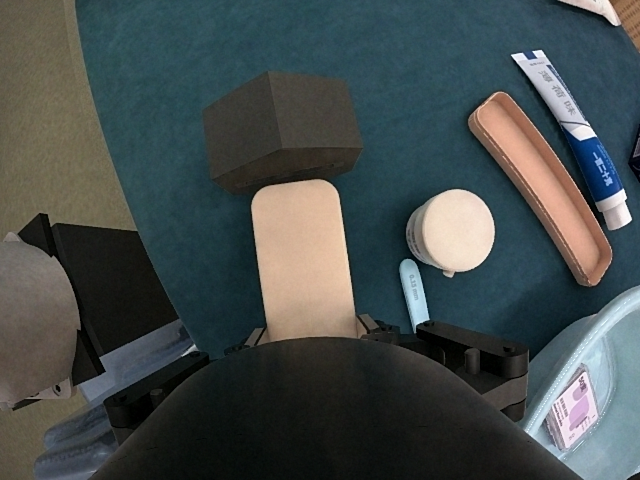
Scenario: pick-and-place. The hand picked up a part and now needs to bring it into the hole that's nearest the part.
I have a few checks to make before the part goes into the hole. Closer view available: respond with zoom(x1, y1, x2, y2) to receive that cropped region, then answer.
zoom(150, 90, 420, 360)
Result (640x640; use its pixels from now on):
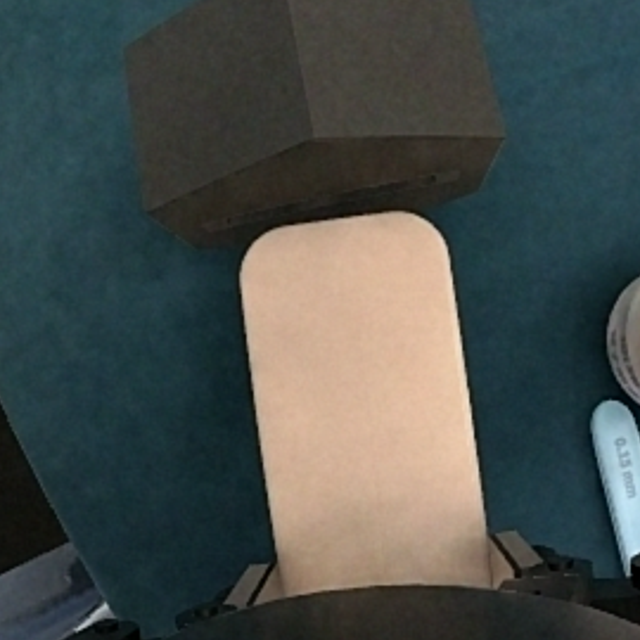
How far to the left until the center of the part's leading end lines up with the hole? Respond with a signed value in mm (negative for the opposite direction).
1
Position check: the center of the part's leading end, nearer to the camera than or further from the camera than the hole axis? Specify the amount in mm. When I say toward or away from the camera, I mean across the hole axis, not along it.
Can't tell exactly from this view: somewhere between 10 mm nearer and 1 mm further. A closer look or another angle would help.
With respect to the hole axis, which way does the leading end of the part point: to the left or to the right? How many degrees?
Right, 4°
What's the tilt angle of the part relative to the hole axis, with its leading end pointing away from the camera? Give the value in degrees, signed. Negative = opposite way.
1
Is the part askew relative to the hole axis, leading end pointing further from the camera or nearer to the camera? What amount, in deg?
Further, 1°
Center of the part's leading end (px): (337, 219)
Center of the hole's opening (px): (331, 199)
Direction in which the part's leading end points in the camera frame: [-0.14, -0.99, 0.05]
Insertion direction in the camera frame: [-0.21, -0.98, 0.03]
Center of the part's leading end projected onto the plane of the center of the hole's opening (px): (333, 196)
